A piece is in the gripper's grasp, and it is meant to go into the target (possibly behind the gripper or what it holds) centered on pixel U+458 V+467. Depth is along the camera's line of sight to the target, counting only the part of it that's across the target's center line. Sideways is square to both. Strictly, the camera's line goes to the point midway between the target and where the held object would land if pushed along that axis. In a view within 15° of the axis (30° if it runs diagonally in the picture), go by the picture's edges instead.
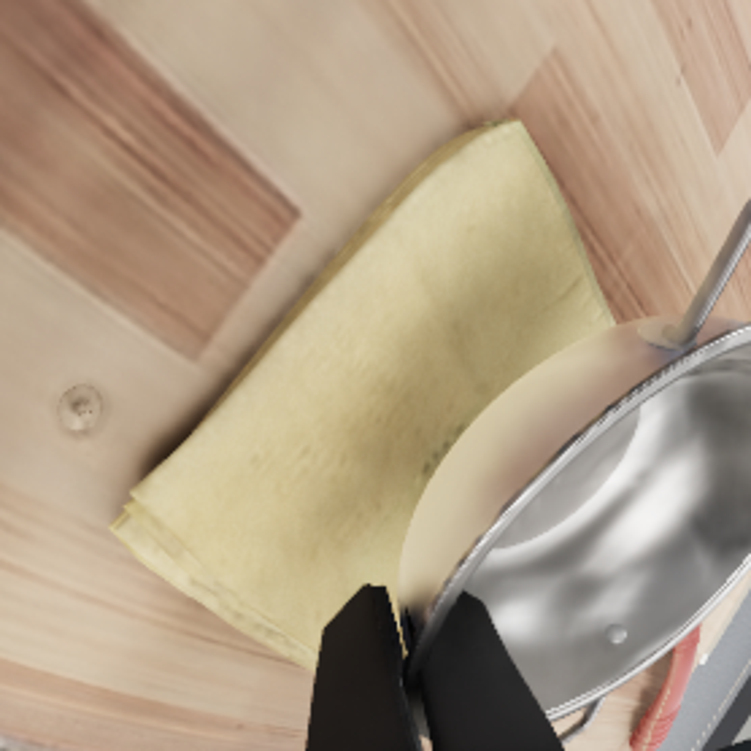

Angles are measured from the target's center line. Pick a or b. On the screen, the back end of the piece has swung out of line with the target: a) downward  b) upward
a
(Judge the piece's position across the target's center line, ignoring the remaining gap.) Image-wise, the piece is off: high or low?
High
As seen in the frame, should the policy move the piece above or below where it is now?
Below
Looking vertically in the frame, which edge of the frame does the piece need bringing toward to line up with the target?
The bottom edge
